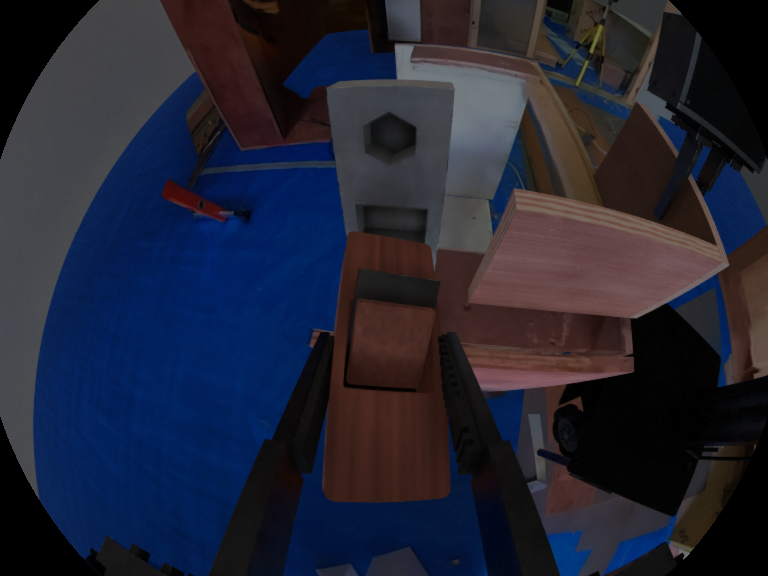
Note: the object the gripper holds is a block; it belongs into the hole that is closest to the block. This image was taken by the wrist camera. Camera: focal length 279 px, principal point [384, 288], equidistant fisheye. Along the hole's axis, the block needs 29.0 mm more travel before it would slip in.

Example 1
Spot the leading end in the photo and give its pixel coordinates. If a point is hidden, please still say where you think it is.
[383, 256]
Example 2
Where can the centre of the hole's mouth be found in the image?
[391, 226]
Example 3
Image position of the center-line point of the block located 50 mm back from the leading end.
[382, 349]
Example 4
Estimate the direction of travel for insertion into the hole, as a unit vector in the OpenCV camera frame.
[0.16, -0.76, 0.63]
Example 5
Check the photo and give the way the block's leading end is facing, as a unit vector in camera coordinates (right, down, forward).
[0.01, -0.82, 0.58]
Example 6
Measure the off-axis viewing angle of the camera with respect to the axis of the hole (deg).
38°
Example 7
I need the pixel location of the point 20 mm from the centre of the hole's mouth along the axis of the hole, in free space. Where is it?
[385, 249]
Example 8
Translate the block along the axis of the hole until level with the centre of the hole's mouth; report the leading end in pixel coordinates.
[391, 222]
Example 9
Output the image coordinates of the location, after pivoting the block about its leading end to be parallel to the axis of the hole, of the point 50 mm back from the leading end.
[363, 343]
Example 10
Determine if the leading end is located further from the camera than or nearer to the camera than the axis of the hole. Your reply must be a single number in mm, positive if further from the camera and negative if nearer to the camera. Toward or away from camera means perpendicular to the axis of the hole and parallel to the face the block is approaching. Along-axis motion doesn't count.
-3.2
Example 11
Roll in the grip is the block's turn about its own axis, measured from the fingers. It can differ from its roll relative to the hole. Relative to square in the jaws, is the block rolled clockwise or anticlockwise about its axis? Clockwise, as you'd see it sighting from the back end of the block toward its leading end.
clockwise
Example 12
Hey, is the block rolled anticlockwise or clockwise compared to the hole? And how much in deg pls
clockwise, 15°
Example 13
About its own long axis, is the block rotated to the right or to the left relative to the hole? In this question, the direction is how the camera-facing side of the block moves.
right
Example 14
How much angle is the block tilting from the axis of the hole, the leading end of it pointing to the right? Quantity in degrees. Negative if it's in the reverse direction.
-9
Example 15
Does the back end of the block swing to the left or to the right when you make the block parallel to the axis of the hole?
left
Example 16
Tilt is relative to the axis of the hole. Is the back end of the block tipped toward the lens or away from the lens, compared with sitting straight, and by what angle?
Away from the lens, 3°
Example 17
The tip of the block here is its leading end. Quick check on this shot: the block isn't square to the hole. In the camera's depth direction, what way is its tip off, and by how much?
Toward the camera, 3°
